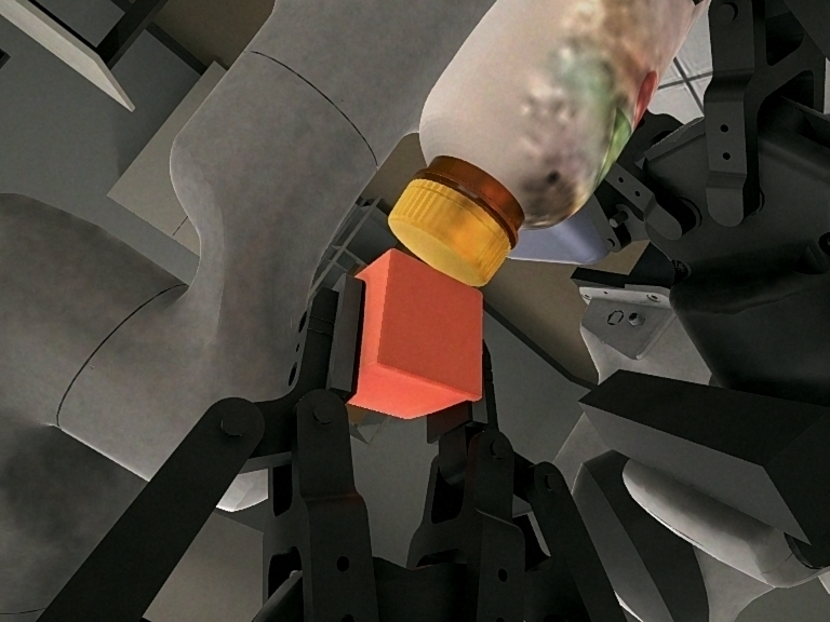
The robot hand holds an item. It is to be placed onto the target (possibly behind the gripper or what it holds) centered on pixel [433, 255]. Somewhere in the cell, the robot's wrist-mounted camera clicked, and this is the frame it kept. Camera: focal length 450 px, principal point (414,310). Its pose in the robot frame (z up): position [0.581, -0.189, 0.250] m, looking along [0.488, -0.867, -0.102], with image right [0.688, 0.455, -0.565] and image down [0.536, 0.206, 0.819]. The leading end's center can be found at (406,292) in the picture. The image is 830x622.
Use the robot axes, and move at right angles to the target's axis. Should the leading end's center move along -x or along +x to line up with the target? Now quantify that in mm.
+x, 0.4 mm
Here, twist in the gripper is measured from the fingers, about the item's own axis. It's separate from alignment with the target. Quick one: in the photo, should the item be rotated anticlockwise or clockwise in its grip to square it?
It should be rotated anticlockwise in its grip.
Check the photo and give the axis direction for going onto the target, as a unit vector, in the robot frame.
[0.00, 0.00, -1.00]
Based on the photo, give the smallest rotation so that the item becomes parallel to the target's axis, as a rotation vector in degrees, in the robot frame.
[34, -11, 0]
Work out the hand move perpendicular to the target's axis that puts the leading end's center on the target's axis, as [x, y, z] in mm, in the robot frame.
[0.4, 0.6, 0.0]
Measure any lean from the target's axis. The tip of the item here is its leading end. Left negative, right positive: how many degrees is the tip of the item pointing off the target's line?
-25°
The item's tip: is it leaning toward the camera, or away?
away
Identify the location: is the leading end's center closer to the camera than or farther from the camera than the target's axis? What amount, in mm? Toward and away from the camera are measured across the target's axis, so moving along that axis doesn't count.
farther, 0.4 mm
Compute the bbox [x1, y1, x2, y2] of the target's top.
[386, 218, 483, 288]
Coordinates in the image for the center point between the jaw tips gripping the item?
(398,327)
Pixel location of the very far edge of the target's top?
(427,264)
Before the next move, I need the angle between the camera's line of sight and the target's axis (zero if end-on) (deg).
77°
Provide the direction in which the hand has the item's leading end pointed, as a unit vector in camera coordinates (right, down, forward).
[0.08, -0.88, 0.47]
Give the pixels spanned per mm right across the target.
3.1
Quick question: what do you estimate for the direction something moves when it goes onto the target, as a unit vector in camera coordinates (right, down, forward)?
[0.57, -0.82, 0.10]
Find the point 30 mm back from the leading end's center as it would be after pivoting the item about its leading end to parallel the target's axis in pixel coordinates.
(352,369)
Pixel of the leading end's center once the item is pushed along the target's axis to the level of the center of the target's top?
(432,254)
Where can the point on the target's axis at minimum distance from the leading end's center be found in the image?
(407,292)
